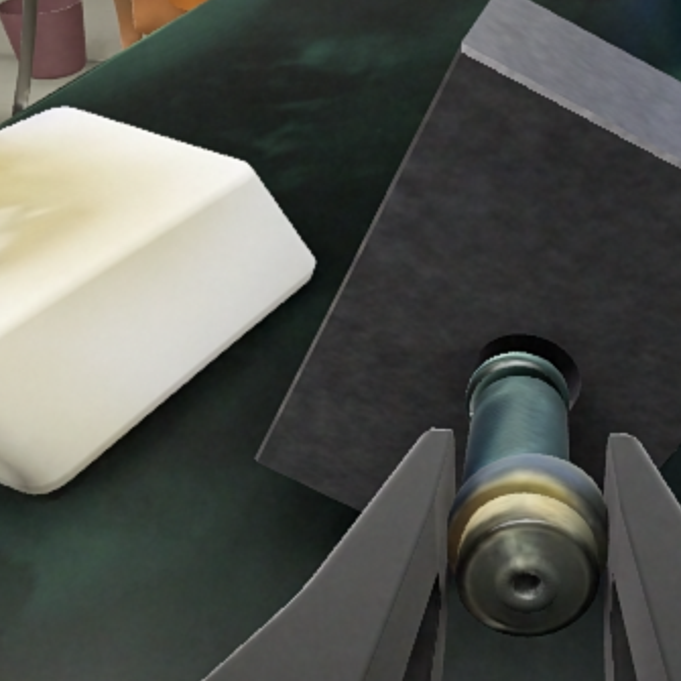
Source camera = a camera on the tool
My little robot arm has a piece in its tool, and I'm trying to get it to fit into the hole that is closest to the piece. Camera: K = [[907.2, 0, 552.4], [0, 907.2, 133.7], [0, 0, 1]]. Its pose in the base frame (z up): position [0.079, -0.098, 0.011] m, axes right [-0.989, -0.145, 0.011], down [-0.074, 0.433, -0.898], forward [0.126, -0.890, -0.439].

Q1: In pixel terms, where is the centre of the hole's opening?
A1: (527, 379)
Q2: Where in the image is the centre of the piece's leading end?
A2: (517, 396)
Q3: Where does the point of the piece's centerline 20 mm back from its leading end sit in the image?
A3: (513, 491)
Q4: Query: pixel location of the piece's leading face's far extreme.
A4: (507, 440)
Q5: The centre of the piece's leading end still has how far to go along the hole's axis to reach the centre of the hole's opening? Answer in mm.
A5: 7 mm
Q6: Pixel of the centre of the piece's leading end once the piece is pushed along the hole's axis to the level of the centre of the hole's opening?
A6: (525, 365)
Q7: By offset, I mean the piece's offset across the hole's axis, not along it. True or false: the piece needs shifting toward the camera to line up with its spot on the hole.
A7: False
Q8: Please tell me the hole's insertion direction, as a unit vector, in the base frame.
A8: [0.00, -1.00, 0.00]
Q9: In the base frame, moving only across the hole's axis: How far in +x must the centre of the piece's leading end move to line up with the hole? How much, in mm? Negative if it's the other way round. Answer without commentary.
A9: 0
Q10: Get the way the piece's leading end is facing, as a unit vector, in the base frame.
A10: [0.15, -0.97, -0.17]
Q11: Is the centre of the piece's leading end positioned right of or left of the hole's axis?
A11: Left
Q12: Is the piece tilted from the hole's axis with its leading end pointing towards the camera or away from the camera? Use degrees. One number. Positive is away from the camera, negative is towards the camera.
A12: 12
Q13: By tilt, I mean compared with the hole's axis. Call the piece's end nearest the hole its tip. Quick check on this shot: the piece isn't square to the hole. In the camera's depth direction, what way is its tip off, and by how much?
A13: Away from the camera, 12°
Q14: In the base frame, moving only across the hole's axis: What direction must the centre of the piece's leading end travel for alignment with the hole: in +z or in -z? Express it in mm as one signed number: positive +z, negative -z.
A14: -3
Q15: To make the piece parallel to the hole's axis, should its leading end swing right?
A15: Yes
